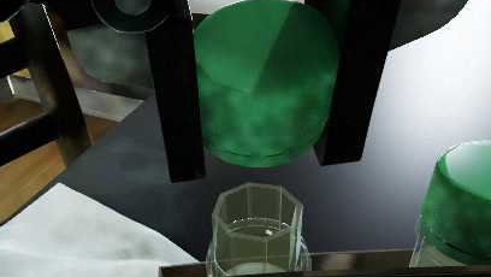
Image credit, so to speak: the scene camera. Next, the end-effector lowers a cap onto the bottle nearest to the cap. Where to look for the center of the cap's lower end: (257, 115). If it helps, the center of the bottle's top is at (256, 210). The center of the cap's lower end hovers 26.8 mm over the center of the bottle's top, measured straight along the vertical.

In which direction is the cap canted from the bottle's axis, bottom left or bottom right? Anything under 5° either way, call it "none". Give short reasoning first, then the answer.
Bottom at (257, 115)
10 mm back along its center line: (259, 79)
If it were straight, that would be at (256, 69)
The difference has a component of 2.1 px right
At about 5.7 px/mm, that's 2.1 / 5.7 = 0.4 mm
Its rear end leans asin(0.4 / 10) = 2° that way, so its bottom points left
=> none

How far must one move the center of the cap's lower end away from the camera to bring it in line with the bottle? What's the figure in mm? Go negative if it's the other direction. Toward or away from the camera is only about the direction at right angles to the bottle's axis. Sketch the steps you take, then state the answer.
Bottom at (257, 115), bottle at (256, 210)
Gap along the axis ≈ 26.8 mm
Pushed straight on, it lands at (258, 215)
Its miss has a component of 5.8 px towards the camera
Scale that way ≈ 2.94 px/mm
Offset = 5.8 / 2.94 = 2.0 mm
=> +2.0

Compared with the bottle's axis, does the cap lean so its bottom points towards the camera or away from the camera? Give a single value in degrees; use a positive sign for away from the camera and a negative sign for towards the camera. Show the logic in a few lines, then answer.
If it were straight, the cap would be seen about 58° from end-on
It's seen about 41° from end-on
Its rear end leans 58 - 41 = 17° towards the camera, so its bottom points away from the camera
=> +17
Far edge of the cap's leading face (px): (257, 69)
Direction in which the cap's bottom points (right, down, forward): [0.18, 0.54, 0.82]
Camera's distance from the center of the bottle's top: 12.1 cm
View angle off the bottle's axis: 48°
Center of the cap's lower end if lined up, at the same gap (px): (255, 110)
